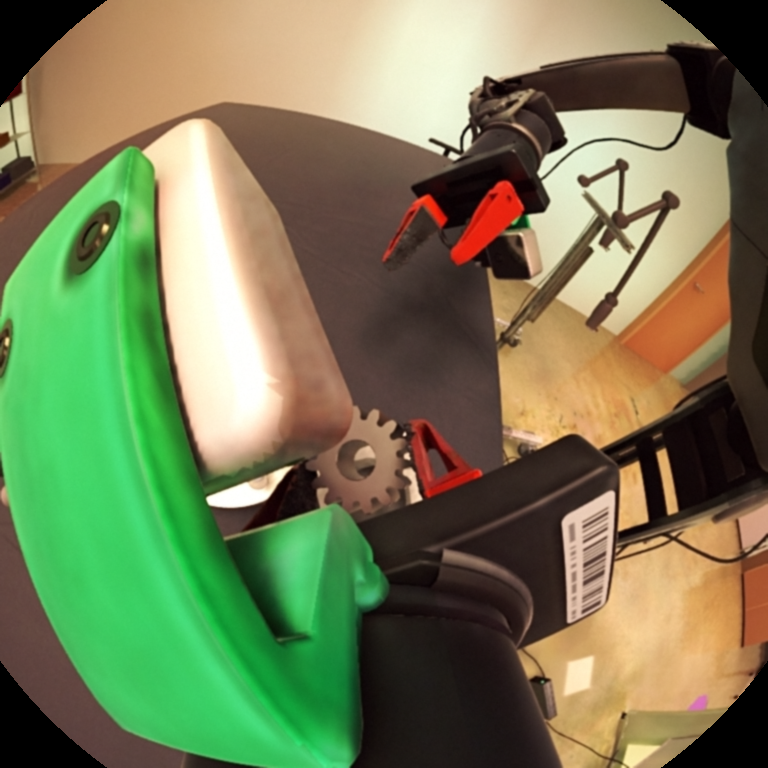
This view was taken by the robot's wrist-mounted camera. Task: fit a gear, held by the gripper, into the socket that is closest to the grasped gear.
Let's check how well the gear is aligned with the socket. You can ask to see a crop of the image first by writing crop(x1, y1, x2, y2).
crop(300, 350, 530, 580)
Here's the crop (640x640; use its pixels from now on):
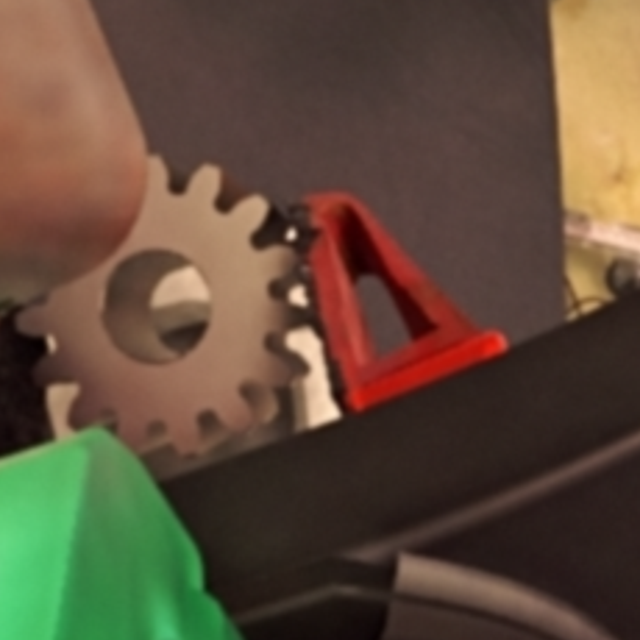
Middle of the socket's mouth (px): [190, 415]
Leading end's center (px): [195, 311]
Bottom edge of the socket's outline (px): [189, 519]
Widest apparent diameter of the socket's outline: 205 px
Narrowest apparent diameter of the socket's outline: 202 px
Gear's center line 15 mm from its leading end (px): [173, 308]
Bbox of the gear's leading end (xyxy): [74, 183, 325, 438]
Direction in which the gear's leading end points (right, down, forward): [0.18, 0.26, 0.95]
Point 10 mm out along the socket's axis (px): [177, 414]
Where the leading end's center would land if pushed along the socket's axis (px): [246, 339]

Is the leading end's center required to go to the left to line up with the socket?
Yes

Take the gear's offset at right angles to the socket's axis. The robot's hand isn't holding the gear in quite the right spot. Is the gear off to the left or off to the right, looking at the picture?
It's off to the right.

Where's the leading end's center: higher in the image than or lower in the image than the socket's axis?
Higher

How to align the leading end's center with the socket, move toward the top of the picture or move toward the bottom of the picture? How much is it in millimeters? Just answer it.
15.9 mm down

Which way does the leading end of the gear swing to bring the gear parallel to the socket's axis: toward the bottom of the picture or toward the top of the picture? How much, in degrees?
6 degrees down
